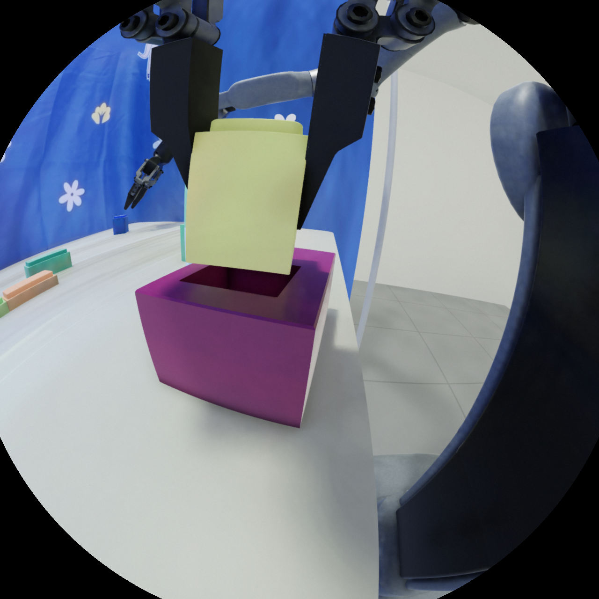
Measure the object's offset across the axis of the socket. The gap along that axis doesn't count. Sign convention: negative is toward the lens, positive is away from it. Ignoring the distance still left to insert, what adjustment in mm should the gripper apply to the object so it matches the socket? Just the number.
-2.5
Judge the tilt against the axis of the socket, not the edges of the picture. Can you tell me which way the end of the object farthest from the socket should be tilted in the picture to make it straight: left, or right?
Left
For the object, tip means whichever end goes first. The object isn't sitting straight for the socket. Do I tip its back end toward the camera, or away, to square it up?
Away
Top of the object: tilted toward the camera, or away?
Toward
